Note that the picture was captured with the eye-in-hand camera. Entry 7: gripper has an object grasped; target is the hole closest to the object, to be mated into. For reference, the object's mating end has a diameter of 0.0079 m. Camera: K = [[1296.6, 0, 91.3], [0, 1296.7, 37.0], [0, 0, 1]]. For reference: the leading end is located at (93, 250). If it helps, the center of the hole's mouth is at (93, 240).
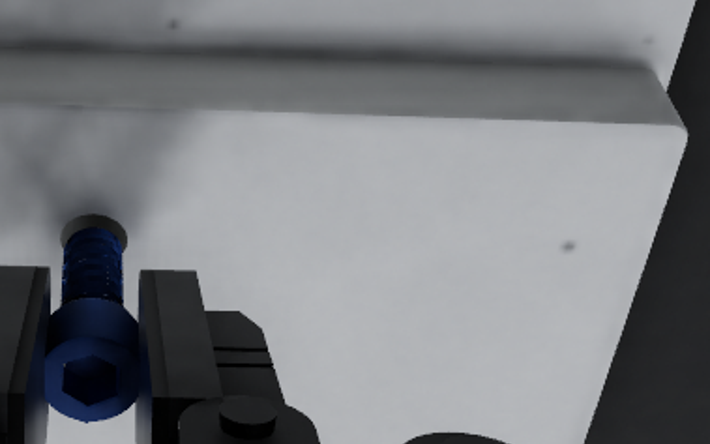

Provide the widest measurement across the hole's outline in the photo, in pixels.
66

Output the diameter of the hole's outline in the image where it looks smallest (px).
49

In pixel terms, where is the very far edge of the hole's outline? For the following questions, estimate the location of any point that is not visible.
(92, 264)

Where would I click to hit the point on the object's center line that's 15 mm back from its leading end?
(91, 315)

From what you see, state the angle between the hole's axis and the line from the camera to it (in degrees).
43

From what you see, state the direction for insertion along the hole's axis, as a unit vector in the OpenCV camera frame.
[0.04, -0.56, 0.83]

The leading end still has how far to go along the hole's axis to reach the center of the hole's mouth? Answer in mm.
1.9 mm

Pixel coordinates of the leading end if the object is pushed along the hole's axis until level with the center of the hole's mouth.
(93, 240)

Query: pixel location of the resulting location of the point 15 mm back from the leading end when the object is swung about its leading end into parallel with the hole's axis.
(88, 332)

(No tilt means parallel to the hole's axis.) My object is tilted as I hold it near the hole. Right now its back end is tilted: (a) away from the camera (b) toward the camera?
b

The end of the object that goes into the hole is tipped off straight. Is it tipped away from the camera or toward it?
away

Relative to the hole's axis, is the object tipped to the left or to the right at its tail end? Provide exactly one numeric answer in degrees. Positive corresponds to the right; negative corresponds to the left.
+1
